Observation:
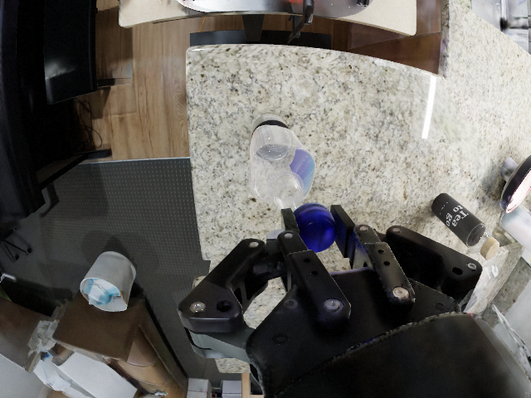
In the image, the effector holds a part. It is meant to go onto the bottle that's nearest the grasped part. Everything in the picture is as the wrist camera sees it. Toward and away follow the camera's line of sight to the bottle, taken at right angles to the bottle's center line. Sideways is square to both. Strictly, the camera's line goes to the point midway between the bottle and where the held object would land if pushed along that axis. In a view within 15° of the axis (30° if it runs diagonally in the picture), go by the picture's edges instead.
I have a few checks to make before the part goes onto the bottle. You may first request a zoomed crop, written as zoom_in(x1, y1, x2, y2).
zoom_in(250, 170, 360, 280)
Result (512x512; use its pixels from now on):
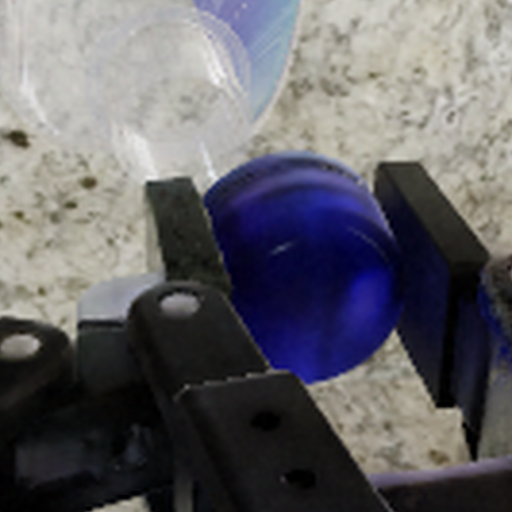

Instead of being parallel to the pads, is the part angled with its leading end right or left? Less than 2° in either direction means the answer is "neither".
neither

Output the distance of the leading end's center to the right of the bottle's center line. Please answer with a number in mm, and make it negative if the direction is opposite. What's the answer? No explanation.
9.9

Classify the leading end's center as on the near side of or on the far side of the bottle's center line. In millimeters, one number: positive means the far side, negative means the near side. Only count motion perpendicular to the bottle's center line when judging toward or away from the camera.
4.3

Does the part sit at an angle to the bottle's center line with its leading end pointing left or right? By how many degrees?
right, 0.4°

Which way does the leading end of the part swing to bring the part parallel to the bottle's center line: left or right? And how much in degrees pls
left, 0.4°

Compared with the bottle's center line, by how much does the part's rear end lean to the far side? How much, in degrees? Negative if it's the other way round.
-0.4

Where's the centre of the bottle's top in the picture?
(183, 133)

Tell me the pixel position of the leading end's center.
(283, 238)

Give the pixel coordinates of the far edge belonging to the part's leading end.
(307, 312)

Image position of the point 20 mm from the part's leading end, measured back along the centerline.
(312, 315)

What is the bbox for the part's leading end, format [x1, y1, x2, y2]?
[185, 149, 379, 319]

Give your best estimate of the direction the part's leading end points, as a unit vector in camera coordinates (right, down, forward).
[-0.05, -0.46, 0.89]

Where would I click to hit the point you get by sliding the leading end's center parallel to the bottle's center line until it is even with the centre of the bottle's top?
(242, 134)

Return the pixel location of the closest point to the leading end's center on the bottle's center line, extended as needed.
(214, 237)
